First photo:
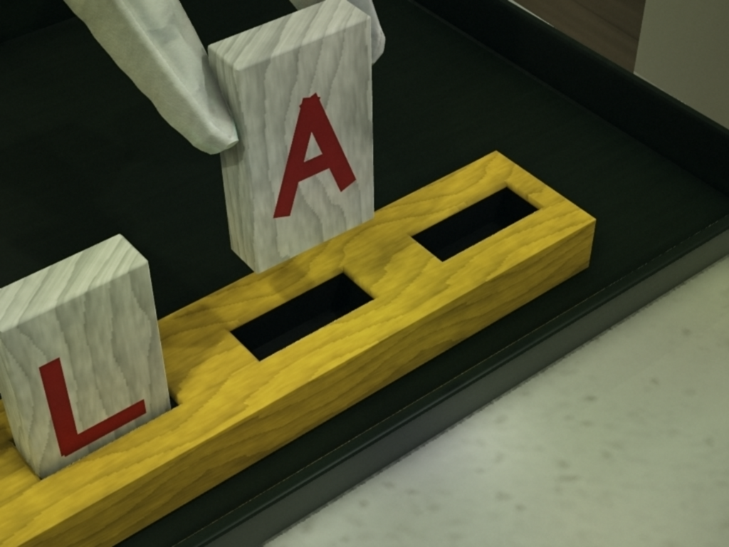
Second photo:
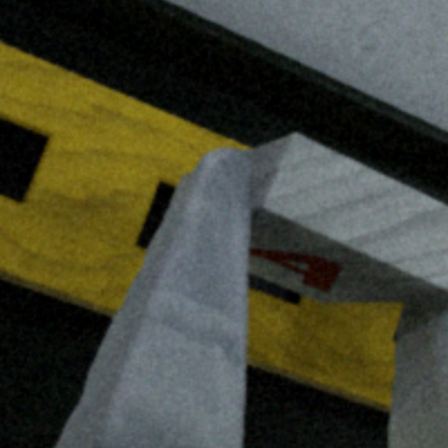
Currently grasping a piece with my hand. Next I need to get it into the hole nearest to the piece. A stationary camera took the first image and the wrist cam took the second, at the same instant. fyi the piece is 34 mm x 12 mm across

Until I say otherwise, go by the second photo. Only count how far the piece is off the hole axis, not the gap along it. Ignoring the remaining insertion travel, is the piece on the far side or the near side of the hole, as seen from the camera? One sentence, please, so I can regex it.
It is on the near side.
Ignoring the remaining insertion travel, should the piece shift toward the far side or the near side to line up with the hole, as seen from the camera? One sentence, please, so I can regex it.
It should shift toward the far side.
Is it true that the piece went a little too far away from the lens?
No
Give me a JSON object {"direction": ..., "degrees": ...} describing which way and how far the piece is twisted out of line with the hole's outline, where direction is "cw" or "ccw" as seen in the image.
{"direction": "cw", "degrees": 2}
